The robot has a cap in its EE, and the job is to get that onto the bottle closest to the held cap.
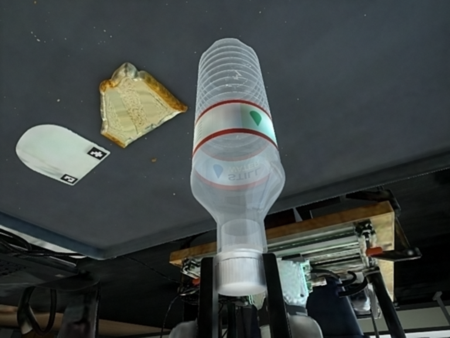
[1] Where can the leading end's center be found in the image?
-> (239, 256)

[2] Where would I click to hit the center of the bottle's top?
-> (242, 251)

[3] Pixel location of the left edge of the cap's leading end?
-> (213, 258)

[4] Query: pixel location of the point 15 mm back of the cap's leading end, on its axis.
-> (241, 287)

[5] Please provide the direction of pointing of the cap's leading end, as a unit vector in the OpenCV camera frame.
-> [-0.03, -0.79, 0.61]

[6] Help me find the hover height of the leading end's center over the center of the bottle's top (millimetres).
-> 2.5 mm

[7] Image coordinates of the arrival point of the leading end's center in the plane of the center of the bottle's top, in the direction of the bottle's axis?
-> (238, 252)

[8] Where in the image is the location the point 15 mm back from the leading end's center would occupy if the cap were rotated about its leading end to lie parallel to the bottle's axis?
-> (241, 287)

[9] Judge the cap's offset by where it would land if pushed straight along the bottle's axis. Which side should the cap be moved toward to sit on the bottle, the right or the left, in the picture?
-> right

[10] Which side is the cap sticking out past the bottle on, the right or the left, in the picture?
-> left

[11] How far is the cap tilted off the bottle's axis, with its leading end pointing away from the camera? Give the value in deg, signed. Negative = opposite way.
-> -1.0
